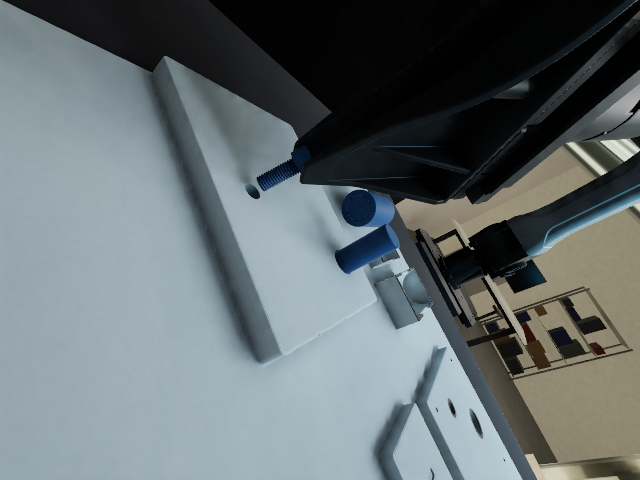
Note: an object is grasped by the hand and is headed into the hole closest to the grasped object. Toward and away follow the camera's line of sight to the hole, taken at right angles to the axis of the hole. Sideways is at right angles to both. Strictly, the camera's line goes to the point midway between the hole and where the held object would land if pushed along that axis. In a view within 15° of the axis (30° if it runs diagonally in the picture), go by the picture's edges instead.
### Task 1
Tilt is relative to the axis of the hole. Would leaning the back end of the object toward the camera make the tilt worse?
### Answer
No

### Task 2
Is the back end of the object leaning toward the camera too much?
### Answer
No

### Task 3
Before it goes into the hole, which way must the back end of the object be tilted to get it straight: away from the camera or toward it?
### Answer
The back end must be tilted 18° toward the camera.

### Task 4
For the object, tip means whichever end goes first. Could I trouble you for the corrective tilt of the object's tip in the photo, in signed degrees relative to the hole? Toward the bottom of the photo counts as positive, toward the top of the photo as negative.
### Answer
+11°

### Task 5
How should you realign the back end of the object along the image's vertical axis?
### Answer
Tilt it up

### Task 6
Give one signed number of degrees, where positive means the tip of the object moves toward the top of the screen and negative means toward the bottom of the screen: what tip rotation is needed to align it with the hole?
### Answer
-11
